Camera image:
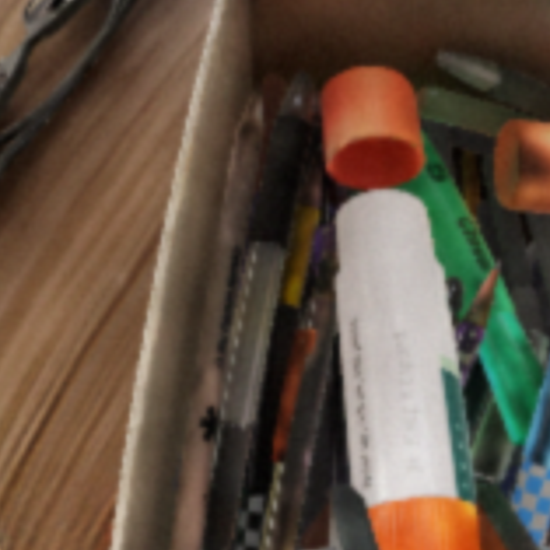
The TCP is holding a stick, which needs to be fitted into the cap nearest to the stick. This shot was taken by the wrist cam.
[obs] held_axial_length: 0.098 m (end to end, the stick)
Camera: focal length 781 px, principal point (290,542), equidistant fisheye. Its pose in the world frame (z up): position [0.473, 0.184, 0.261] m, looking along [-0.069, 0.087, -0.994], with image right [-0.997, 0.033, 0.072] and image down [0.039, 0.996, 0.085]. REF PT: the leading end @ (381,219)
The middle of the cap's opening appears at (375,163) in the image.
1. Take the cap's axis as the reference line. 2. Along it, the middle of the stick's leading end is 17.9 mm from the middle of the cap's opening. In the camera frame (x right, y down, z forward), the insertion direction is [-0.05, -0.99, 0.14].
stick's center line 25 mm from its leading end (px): (392,299)
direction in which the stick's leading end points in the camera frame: [-0.04, -0.96, 0.28]
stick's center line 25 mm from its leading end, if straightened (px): (390,306)
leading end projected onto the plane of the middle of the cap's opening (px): (375,163)
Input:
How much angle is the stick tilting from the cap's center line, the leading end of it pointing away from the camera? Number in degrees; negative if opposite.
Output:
+8
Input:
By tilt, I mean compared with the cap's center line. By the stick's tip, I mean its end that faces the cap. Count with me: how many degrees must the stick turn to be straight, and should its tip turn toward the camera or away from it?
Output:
8 degrees, toward the camera.
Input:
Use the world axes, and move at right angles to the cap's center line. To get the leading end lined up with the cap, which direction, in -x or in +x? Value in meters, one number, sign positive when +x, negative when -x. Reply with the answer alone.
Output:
-0.0002
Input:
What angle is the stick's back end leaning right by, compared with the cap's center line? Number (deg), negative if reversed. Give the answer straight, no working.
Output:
+1
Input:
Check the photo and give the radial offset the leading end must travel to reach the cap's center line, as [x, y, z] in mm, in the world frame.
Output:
[-0.2, 0.0, -0.2]
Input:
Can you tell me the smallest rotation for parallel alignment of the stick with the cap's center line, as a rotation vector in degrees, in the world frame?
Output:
[-8, 0, 1]
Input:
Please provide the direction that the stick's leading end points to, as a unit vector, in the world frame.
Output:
[-0.01, -0.93, -0.36]
